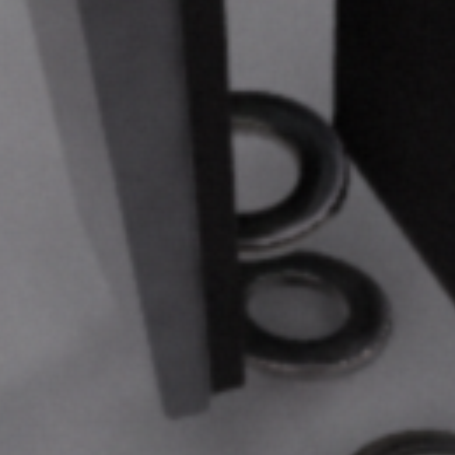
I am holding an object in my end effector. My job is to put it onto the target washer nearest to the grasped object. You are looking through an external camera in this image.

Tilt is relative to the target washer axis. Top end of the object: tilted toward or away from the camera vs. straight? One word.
toward
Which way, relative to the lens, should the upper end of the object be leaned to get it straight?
Away from the lens
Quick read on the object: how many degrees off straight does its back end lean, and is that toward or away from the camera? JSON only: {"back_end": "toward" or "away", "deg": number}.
{"back_end": "toward", "deg": 18}
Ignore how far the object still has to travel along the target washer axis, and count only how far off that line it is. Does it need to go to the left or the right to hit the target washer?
right
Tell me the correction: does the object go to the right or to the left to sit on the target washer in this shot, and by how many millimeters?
To the right, 7.3 millimeters
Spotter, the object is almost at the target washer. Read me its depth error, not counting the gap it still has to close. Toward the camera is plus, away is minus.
+2.8 mm
